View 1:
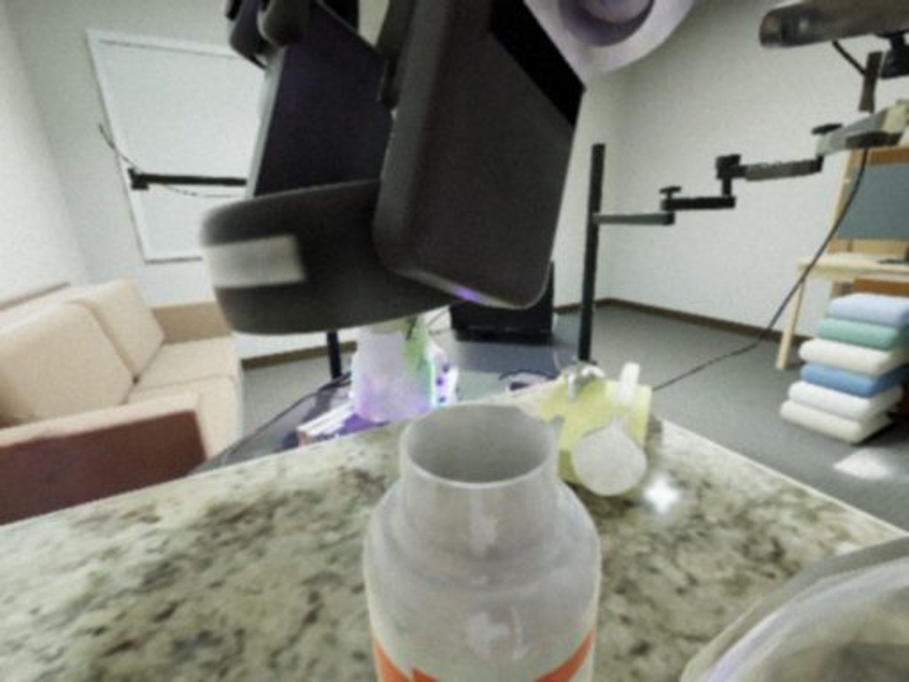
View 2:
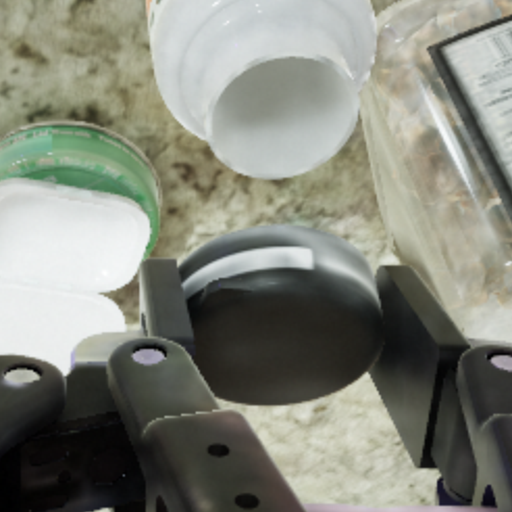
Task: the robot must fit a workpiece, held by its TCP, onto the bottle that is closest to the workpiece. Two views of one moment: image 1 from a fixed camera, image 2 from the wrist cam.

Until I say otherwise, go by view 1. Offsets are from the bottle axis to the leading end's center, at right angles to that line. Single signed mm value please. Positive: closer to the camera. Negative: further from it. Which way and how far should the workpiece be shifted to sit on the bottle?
-8

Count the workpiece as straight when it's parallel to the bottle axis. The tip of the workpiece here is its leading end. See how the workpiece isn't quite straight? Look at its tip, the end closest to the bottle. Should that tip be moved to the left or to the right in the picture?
Left

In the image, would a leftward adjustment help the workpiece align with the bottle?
No
